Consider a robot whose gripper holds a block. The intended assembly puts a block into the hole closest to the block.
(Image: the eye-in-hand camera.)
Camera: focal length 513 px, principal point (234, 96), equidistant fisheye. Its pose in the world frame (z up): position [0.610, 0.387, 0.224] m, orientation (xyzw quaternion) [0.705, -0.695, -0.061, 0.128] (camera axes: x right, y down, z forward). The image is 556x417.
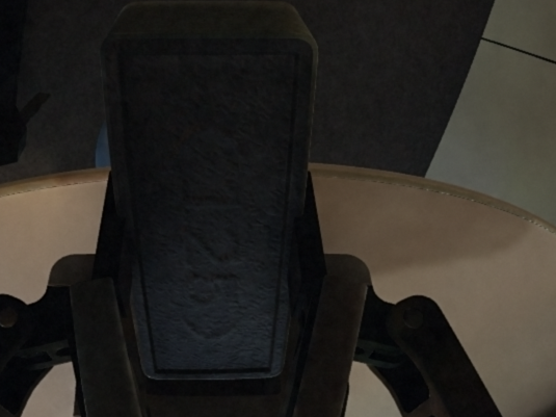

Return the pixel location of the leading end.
(212, 348)
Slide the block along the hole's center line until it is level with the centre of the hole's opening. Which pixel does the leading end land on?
(210, 355)
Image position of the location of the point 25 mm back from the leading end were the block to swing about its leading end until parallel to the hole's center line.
(217, 322)
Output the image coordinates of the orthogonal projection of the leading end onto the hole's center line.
(213, 348)
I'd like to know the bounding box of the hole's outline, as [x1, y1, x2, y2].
[142, 316, 281, 394]
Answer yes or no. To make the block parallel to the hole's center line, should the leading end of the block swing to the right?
No
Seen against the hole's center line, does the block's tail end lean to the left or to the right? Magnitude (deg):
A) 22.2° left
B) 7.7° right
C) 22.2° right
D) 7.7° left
D
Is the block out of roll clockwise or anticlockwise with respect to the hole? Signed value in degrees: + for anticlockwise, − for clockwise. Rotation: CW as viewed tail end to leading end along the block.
-1.1
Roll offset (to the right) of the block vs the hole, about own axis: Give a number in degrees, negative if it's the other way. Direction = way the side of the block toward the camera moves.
-1.1
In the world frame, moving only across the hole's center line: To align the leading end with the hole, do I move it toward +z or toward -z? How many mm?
0.1 mm +z
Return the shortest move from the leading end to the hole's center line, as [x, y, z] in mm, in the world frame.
[-0.1, -0.3, 0.1]
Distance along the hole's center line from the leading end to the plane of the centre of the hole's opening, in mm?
8.2 mm
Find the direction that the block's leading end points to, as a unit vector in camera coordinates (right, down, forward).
[-0.02, 0.91, 0.42]
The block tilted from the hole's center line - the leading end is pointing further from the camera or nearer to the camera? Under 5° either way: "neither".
Nearer
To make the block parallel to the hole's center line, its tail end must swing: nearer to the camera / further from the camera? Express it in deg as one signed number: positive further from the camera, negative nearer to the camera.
-14.8
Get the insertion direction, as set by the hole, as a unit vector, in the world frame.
[-0.90, 0.05, -0.43]
